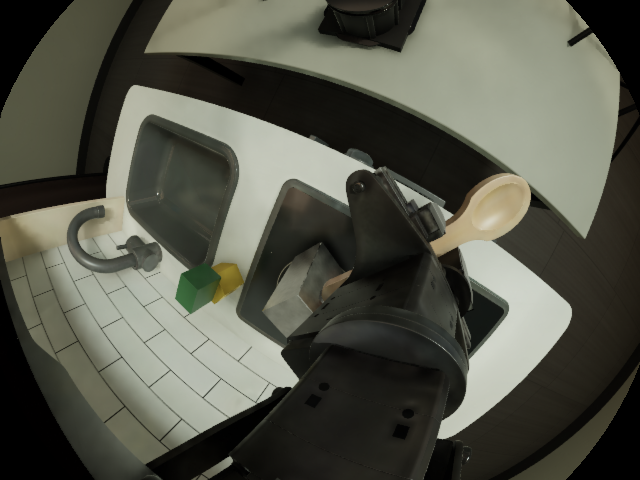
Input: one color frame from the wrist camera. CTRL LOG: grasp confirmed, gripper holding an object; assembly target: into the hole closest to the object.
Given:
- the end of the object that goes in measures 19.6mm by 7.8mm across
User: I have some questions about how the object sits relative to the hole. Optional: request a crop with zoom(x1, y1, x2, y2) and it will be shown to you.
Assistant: zoom(250, 260, 350, 360)
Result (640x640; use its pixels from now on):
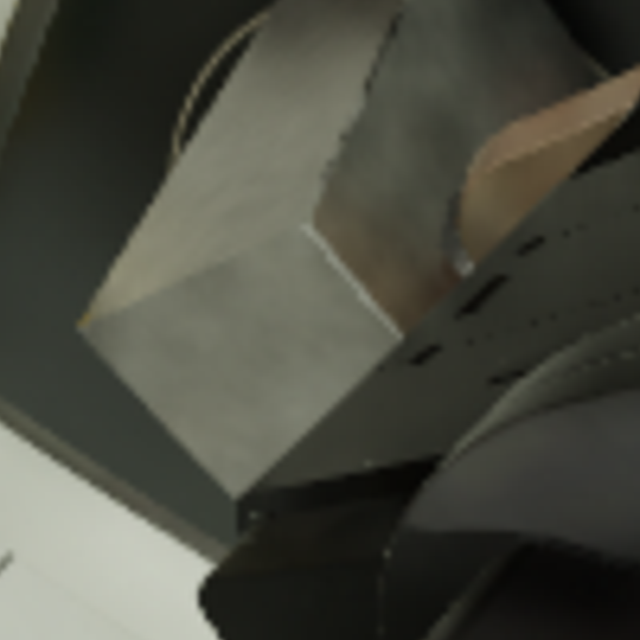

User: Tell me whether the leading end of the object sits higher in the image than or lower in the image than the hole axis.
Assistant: Higher

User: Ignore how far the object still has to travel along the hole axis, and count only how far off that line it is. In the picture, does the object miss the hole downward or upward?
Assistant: It misses upward in the picture.

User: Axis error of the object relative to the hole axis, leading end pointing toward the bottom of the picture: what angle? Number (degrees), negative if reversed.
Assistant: 0

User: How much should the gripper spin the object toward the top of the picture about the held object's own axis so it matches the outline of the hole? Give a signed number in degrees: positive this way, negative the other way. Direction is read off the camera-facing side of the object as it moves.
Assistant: 1

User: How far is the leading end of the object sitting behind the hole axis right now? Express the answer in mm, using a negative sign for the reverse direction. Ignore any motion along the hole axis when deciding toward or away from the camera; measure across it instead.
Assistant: -11

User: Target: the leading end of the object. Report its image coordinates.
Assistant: (479, 246)

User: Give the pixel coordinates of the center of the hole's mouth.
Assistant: (503, 287)

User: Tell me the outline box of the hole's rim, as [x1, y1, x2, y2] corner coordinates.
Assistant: [437, 188, 562, 385]

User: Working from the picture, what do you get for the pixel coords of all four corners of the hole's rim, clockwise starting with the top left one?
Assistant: (455, 188), (562, 325), (551, 385), (437, 244)

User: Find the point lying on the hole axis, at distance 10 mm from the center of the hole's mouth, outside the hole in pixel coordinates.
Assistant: (577, 255)

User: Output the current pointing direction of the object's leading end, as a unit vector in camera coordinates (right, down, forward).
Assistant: [-0.80, 0.47, 0.37]

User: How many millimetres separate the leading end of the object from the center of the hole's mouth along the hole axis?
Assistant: 5 mm

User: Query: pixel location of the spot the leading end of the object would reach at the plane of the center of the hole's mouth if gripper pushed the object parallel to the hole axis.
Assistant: (442, 263)

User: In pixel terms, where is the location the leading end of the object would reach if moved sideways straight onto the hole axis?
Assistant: (538, 272)

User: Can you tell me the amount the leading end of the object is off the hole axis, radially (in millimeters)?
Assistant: 12 mm
